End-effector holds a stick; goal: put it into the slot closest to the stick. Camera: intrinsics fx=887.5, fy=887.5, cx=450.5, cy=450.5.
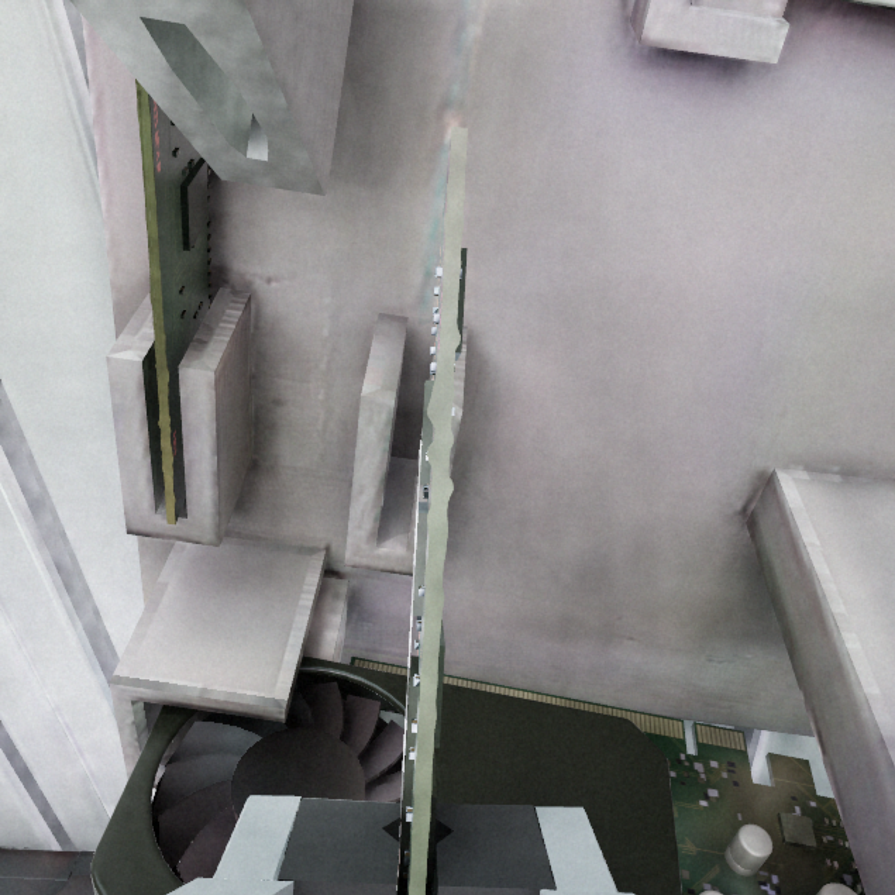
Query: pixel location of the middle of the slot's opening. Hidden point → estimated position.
(223, 105)
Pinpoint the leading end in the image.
(452, 180)
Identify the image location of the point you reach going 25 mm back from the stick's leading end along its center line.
(437, 446)
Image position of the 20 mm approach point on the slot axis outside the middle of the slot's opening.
(191, 345)
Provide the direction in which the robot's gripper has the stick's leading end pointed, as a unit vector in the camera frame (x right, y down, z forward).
[0.06, -1.00, -0.03]
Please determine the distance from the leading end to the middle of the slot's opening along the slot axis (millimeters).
1 mm
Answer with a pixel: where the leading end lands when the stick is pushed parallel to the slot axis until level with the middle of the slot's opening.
(453, 170)
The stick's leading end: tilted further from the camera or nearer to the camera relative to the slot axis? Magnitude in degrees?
further, 1.7°
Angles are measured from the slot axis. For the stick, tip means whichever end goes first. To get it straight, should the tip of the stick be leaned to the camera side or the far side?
Lean it 1.7° to the camera side.
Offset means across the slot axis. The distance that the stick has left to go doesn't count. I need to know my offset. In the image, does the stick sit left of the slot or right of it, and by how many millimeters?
Right of it, 21 mm
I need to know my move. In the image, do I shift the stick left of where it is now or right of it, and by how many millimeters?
Left of it, 21 mm
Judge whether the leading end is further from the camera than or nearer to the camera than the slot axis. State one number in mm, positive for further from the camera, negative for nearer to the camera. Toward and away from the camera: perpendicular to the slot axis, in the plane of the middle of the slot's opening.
6
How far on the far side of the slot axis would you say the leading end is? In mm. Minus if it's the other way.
6
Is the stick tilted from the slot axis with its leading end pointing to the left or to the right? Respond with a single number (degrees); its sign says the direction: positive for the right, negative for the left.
-5.0
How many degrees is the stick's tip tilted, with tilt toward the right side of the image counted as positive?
-5.0°
